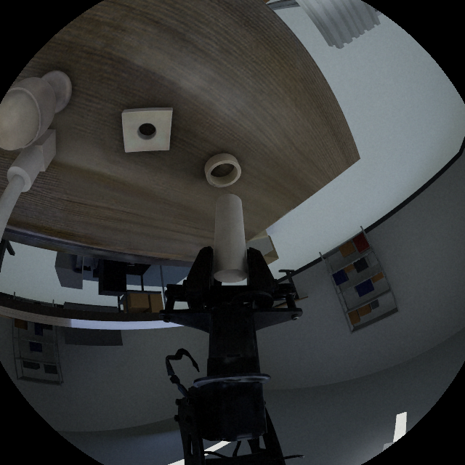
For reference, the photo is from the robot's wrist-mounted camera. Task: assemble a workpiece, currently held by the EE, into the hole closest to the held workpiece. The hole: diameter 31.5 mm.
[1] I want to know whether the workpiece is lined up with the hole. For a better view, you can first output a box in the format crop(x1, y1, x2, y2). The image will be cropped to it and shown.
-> crop(160, 120, 320, 280)
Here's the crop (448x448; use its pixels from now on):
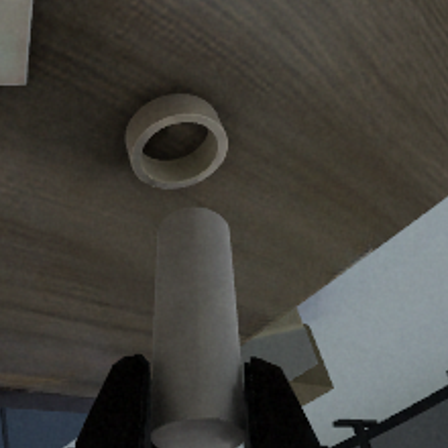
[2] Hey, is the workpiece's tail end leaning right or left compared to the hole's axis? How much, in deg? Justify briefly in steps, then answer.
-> Leading end at (193, 233)
50 mm back along its center line: (195, 333)
If it were straight, that would be at (227, 339)
The difference has a component of 28.1 px left
At about 2.86 px/mm, that's 28.1 / 2.86 = 9.8 mm
Its tail end leans asin(9.8 / 50) = 11° that way, so its leading end points right
Answer: 11° left
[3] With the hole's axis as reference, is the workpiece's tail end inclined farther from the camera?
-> No
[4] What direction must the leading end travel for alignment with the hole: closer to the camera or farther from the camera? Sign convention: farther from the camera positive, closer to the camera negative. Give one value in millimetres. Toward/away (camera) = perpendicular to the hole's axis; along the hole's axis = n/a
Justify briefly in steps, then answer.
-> Leading end at (193, 233), hole at (180, 154)
Gap along the axis ≈ 26.7 mm
Pushed straight in, it lands at (178, 188)
Its miss has a component of 32.0 px farther from the camera
Scale that way ≈ 1.66 px/mm
Offset = 32.0 / 1.66 = 19.3 mm
Answer: -19.3
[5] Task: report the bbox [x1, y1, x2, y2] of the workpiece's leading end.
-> [157, 206, 229, 258]
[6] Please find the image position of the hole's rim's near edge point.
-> (170, 125)
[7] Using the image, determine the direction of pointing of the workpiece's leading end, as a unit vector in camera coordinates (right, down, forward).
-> [-0.02, -0.79, 0.62]
